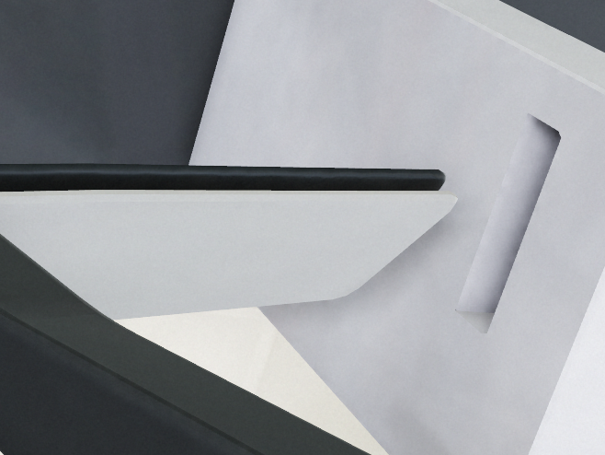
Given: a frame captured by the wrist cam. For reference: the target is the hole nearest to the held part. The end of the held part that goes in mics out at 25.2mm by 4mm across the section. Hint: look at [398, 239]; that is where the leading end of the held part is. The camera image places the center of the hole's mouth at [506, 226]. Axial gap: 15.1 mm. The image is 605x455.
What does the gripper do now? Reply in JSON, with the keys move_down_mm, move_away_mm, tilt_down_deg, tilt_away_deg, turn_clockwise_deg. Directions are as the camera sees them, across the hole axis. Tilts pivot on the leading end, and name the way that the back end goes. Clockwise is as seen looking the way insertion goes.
{"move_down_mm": -3.1, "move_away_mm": -1.8, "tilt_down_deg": -5, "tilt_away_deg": 13, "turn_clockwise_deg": -33}
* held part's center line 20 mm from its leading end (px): [281, 243]
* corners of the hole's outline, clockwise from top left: [527, 112], [562, 133], [485, 337], [455, 310]
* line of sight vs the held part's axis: 42°
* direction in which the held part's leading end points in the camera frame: [0.81, -0.01, 0.59]
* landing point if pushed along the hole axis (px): [495, 248]
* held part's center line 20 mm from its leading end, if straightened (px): [258, 226]
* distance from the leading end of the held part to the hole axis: 4 mm
